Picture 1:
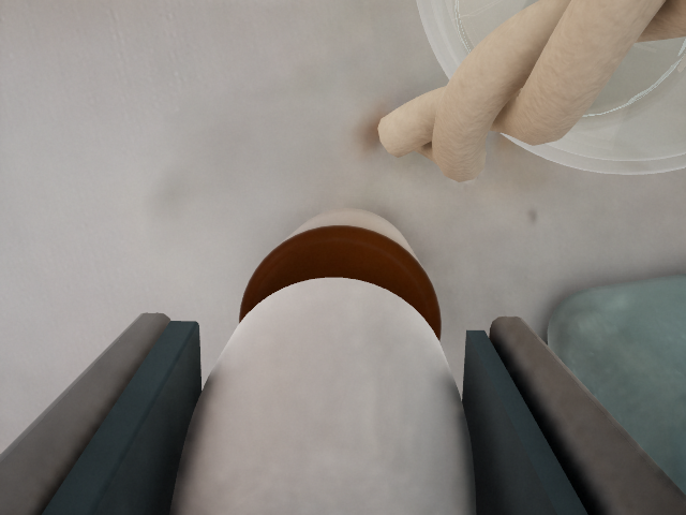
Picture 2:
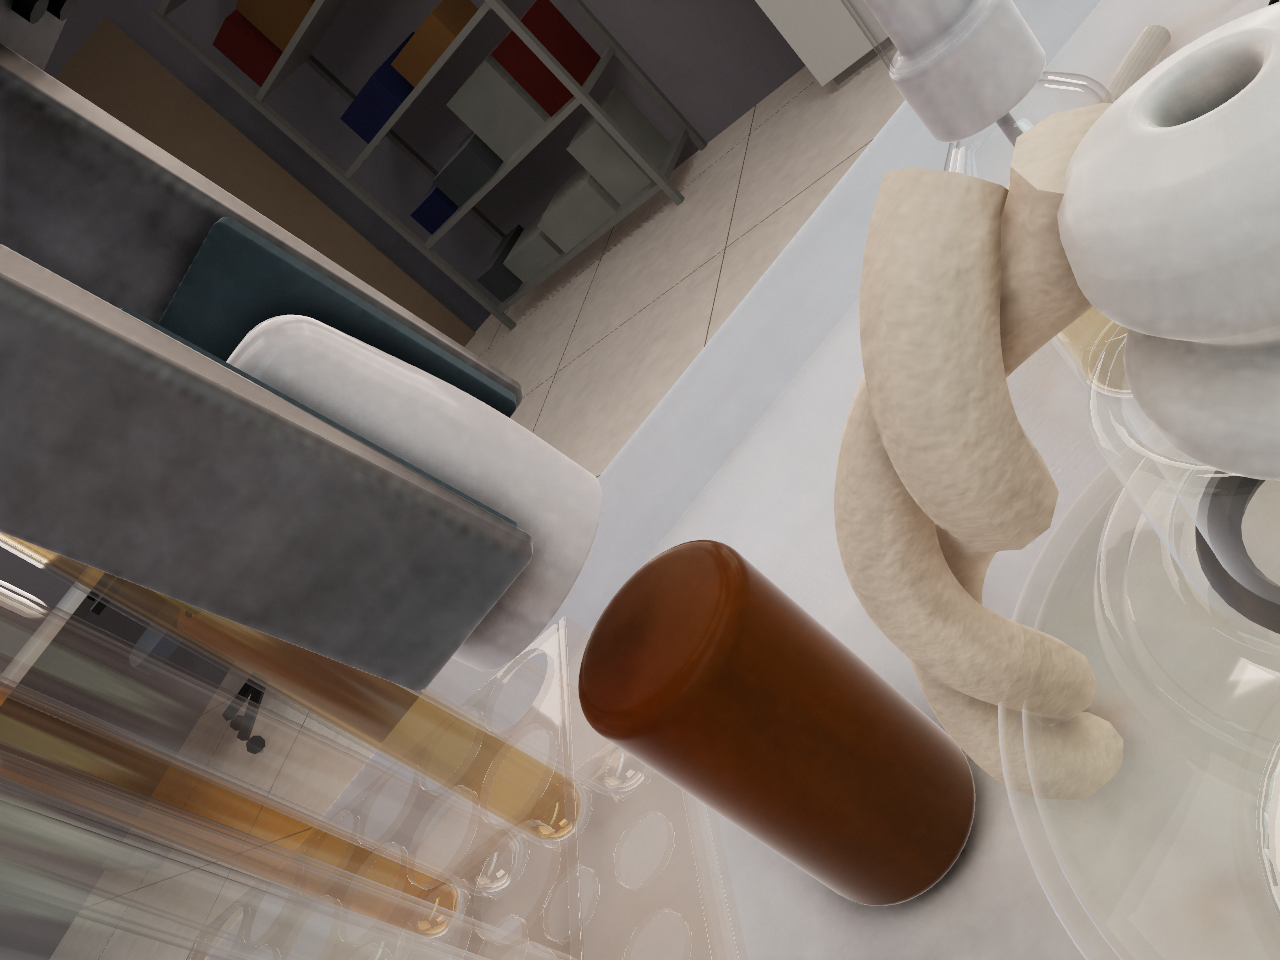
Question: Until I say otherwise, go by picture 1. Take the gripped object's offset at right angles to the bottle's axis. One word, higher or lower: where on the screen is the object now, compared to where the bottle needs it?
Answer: lower
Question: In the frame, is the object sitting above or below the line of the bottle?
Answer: Below
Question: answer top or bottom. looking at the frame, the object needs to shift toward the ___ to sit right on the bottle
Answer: top
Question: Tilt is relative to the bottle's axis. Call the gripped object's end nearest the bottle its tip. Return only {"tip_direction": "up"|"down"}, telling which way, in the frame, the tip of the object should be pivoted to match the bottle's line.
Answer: {"tip_direction": "down"}
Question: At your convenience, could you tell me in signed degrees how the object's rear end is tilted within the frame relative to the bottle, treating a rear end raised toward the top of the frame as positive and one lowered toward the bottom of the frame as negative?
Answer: -6°
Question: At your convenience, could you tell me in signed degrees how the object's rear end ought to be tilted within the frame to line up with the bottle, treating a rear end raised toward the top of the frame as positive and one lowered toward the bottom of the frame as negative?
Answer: +6°
